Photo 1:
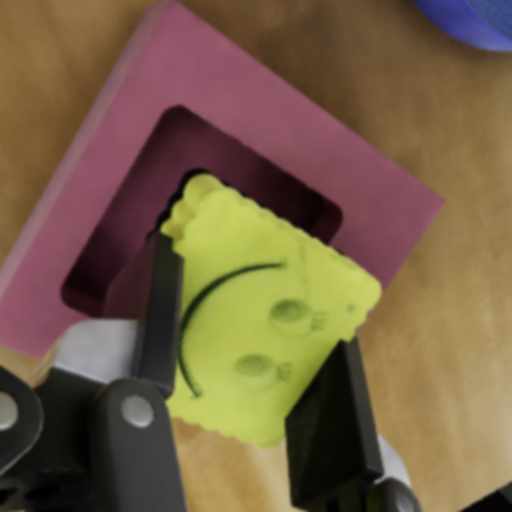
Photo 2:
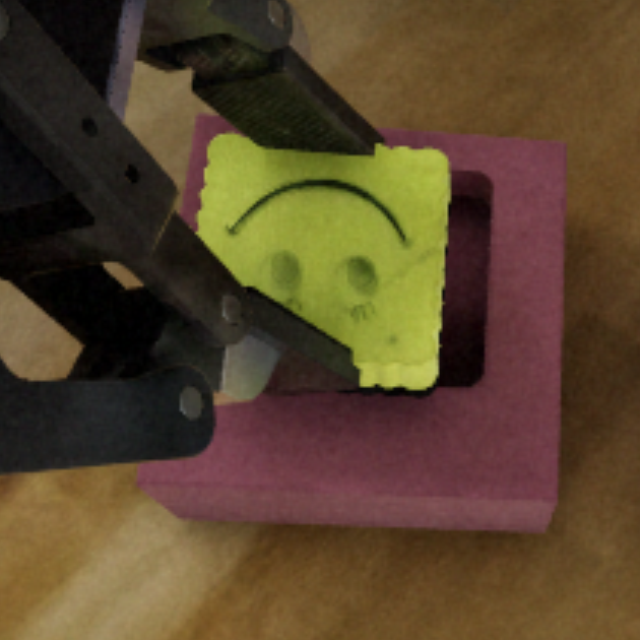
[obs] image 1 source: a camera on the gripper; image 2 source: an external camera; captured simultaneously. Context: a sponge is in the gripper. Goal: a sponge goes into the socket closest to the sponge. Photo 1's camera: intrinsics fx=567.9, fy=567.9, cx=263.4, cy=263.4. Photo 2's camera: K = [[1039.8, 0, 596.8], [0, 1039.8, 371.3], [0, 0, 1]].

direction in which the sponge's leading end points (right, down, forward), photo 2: [-0.12, 0.32, 0.94]
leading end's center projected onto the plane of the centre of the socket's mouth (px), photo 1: [218, 288]

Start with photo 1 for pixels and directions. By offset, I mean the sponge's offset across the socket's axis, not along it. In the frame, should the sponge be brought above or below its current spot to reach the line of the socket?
Above

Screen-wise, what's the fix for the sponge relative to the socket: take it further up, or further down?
Take it further up on the screen.
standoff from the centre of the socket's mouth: 0.005 m
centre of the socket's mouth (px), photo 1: [209, 254]
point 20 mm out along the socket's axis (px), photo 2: [360, 229]
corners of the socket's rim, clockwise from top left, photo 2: [258, 154], [494, 172], [482, 389], [227, 376]

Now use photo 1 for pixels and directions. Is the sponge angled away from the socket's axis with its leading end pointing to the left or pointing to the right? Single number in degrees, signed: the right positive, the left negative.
0
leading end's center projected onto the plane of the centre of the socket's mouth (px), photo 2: [334, 295]
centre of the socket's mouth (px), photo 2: [368, 268]
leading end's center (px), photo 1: [222, 295]
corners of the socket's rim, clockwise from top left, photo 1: [171, 96], [349, 212], [239, 379], [52, 301]
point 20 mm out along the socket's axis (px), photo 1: [229, 284]
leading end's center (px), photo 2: [331, 287]
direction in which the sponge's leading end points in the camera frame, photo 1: [-0.32, -0.36, 0.88]
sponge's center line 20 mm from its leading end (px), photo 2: [320, 249]

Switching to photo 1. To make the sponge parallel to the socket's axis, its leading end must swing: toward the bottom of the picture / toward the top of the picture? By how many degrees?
0°

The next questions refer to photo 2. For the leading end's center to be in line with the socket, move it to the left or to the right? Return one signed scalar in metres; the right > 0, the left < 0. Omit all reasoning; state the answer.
+0.009

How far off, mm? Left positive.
9 mm
